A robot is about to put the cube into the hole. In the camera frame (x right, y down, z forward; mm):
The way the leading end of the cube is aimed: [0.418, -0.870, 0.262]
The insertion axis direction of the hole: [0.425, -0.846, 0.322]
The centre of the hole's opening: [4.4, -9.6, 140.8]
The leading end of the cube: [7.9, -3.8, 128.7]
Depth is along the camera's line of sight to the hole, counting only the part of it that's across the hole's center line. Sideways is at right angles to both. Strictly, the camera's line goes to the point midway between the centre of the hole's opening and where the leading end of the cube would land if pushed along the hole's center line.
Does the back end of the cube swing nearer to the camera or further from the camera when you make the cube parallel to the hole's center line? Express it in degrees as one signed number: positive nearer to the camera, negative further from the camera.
4
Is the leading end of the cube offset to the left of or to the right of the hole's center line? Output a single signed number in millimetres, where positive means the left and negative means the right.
-6
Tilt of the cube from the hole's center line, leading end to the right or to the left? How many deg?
1° left
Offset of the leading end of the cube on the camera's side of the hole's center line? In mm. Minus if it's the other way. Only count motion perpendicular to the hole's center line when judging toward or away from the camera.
10
